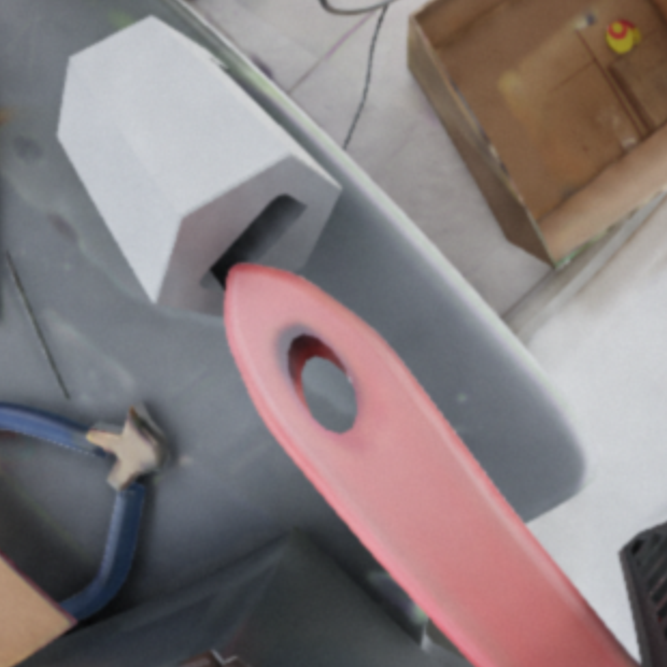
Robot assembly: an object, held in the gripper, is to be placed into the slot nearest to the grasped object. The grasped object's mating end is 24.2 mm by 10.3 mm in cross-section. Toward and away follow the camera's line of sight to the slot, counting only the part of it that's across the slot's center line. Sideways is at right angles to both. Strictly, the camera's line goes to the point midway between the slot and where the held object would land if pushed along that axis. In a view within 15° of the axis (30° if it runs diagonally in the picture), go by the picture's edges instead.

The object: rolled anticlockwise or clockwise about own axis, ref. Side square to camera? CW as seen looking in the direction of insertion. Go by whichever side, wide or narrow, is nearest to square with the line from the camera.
clockwise

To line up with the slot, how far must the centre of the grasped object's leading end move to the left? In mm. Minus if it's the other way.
-5.6

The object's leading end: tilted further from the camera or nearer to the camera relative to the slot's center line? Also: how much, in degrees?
further, 4°

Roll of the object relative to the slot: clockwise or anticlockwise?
clockwise

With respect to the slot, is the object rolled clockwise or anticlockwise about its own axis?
clockwise

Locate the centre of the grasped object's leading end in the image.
[238, 274]

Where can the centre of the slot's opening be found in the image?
[252, 245]

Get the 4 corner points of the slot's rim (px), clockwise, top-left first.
[280, 190], [309, 206], [227, 293], [193, 285]

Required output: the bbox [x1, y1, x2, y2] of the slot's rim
[193, 190, 309, 293]

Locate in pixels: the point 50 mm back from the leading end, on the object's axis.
[401, 477]

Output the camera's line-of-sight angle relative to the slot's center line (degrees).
59°

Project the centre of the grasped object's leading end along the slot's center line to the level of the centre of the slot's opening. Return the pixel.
[230, 263]

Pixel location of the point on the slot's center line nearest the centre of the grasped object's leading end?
[261, 256]
